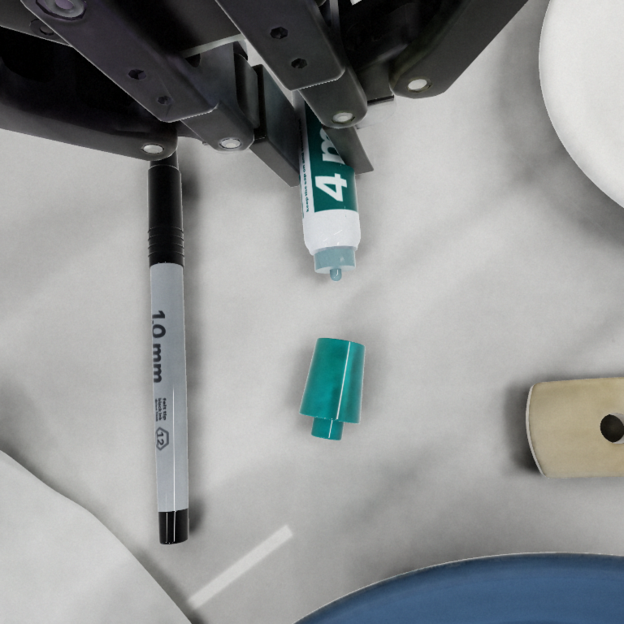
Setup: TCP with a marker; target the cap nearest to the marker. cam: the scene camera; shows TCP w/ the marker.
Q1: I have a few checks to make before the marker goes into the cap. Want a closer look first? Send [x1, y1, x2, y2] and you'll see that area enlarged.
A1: [190, 140, 460, 410]
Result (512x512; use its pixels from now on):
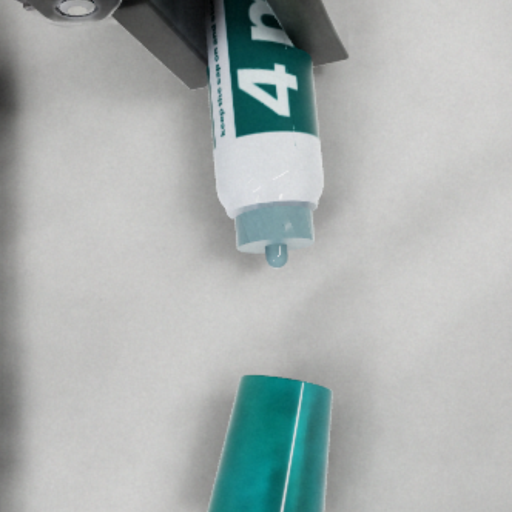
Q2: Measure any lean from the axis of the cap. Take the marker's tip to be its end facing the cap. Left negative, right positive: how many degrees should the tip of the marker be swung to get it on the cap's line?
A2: -14.3°
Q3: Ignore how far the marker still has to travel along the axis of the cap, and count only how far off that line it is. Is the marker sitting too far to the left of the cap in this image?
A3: Yes
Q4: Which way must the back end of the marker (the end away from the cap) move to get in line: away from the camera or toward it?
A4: Away from the camera
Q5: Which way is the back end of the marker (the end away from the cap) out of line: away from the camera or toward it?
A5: Toward it
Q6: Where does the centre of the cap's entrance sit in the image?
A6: (286, 383)
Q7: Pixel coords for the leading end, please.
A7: (278, 268)
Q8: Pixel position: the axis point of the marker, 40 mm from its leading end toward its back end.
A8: (256, 30)
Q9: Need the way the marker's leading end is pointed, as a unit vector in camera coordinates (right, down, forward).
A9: [0.09, 0.99, -0.10]
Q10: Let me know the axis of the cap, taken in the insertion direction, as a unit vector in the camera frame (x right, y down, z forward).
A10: [-0.16, 0.97, -0.17]
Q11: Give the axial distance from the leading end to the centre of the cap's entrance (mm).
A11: 18 mm
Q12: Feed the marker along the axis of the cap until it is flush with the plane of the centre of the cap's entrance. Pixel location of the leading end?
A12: (259, 380)
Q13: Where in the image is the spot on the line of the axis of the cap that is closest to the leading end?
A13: (304, 271)
